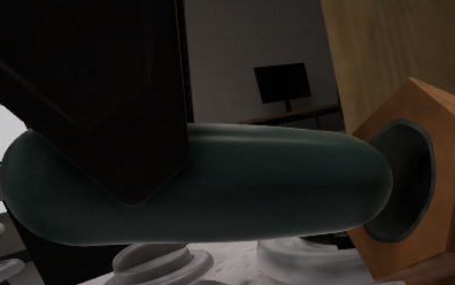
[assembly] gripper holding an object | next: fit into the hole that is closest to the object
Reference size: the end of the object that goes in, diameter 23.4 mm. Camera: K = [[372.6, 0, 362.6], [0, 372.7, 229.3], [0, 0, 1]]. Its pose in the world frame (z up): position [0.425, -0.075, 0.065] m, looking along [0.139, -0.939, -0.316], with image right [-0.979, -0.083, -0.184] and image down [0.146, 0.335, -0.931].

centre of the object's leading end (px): (387, 182)
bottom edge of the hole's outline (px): (379, 237)
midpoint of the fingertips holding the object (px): (175, 198)
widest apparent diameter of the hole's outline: 114 px
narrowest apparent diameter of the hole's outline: 71 px
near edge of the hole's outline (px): (430, 189)
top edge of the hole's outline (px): (402, 123)
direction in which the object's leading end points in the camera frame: [0.90, -0.06, 0.44]
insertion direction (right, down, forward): [0.82, 0.08, 0.57]
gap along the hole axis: 0.9 mm
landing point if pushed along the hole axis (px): (390, 182)
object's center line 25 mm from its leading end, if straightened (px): (295, 164)

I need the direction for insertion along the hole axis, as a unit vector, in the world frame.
[-0.71, -0.58, -0.40]

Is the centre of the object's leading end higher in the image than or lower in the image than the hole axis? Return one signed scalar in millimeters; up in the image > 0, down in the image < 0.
-0.2

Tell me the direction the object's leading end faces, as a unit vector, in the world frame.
[-0.83, -0.51, -0.25]

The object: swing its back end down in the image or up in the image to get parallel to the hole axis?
up

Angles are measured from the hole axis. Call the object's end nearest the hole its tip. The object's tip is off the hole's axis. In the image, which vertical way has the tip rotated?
Up

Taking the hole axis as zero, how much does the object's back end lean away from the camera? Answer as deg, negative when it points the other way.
7

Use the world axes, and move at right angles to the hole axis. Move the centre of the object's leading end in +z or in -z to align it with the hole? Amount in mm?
+z, 0.2 mm
